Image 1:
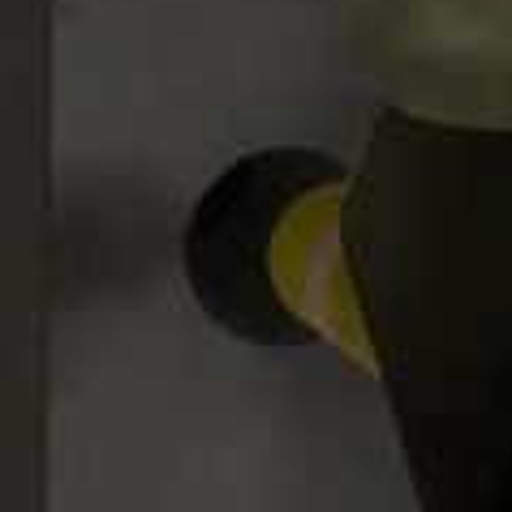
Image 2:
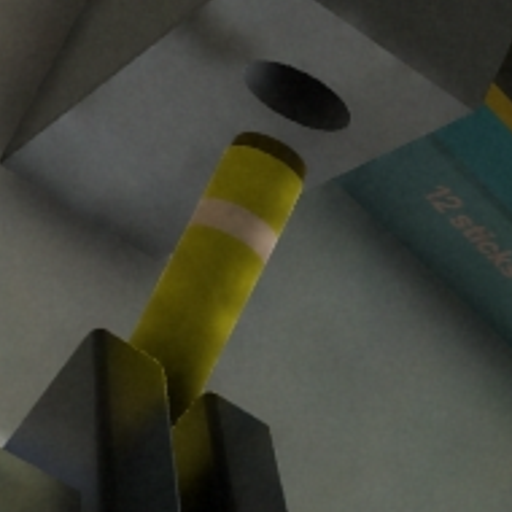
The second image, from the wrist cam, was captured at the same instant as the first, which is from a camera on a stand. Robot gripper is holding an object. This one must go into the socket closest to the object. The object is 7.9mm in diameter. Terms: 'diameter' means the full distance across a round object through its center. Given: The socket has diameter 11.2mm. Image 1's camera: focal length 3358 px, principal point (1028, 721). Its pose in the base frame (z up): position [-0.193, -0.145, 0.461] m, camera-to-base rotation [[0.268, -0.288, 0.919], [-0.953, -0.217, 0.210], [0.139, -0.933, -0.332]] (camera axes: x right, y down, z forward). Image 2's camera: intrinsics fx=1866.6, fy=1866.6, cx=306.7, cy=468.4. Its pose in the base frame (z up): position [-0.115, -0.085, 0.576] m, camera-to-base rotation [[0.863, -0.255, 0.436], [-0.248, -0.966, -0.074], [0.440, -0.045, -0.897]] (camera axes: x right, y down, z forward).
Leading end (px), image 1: (329, 246)
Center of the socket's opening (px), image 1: (286, 248)
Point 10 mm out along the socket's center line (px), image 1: (351, 294)
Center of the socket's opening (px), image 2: (296, 96)
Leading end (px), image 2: (272, 152)
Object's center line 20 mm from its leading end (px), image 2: (179, 337)
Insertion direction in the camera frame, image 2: [0.41, -0.88, 0.25]
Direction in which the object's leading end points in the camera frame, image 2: [0.41, -0.88, 0.25]
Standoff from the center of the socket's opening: 6.8 mm
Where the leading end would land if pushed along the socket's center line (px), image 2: (303, 91)
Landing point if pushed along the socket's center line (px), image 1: (286, 215)
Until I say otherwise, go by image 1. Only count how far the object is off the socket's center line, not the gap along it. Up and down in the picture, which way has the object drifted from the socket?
Up
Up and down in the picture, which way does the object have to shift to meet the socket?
Down
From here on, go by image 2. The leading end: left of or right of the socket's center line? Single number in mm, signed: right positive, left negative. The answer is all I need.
0.4
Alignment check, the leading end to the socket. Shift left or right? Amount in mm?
Left, 0.4 mm
